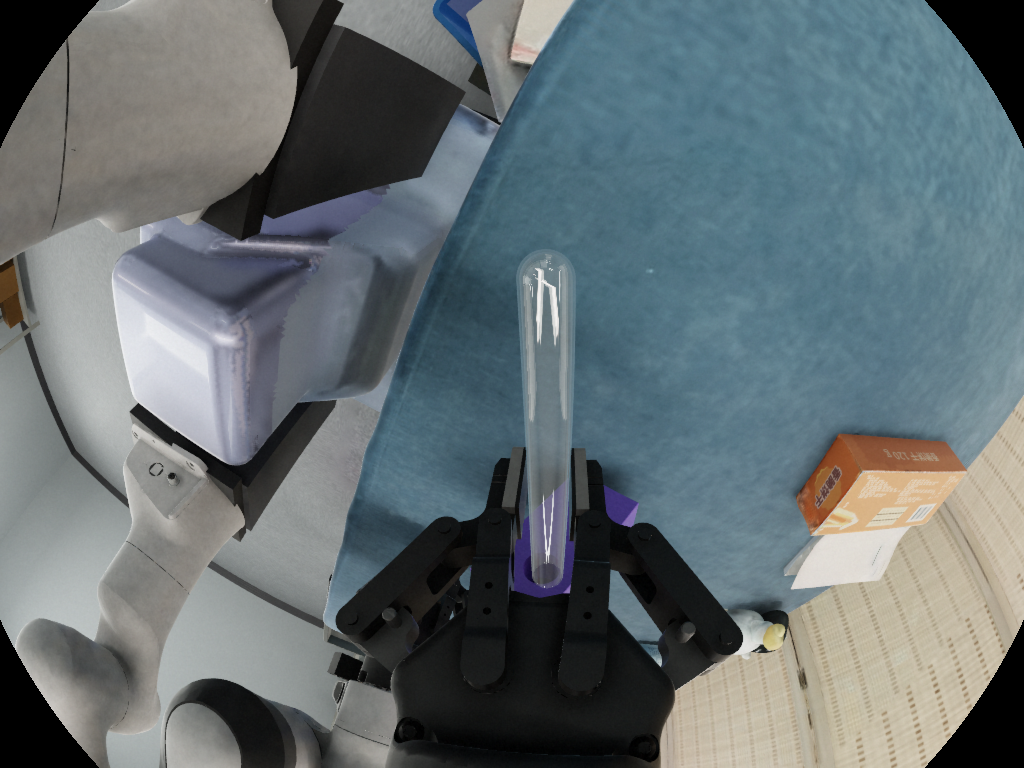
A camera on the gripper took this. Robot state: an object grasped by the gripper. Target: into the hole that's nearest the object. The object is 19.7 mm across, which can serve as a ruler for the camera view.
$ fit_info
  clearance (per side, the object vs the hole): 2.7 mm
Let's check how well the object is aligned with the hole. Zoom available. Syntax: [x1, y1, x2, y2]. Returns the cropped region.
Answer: [500, 520, 630, 650]
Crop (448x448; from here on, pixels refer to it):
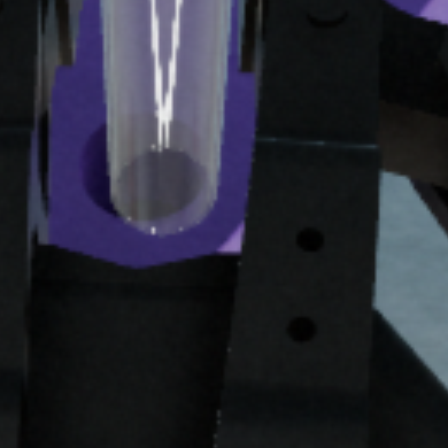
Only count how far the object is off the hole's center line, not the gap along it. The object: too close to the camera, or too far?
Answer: Too close
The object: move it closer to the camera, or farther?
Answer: Farther
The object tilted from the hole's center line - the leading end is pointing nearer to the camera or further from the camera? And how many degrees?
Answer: 0°
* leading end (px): (163, 190)
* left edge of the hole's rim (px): (78, 166)
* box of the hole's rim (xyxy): [79, 112, 208, 220]
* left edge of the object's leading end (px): (110, 191)
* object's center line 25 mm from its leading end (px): (164, 122)
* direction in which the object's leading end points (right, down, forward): [0.06, 0.84, 0.54]
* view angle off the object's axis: 29°
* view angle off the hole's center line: 30°
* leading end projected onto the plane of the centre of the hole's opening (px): (163, 205)
